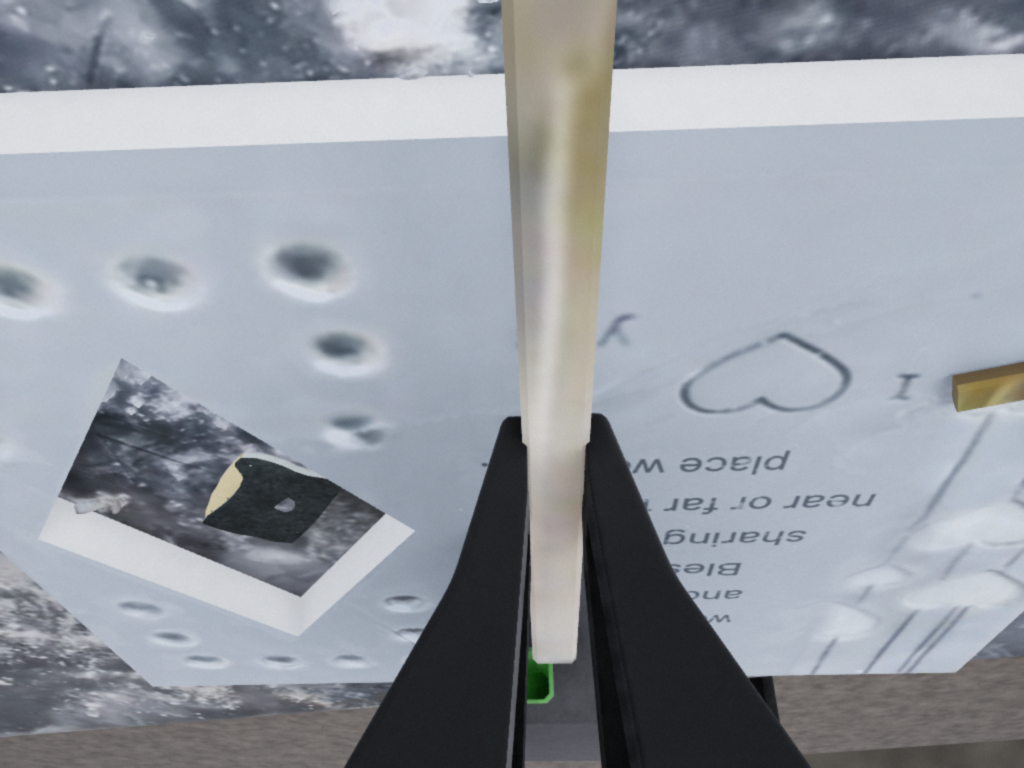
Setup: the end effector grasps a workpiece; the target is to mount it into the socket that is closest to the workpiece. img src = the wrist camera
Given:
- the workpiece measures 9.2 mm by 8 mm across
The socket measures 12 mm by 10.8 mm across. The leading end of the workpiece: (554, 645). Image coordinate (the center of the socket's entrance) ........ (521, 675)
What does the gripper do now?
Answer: Shift the workpiece 7 mm left and 2 mm to the near side. Then guide it straight in.

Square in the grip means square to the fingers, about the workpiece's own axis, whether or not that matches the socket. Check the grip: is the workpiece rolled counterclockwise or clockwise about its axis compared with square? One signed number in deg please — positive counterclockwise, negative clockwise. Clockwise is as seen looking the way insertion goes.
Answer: -0.8
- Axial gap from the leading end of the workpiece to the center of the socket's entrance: 12 mm
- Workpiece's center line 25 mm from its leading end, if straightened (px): (555, 600)
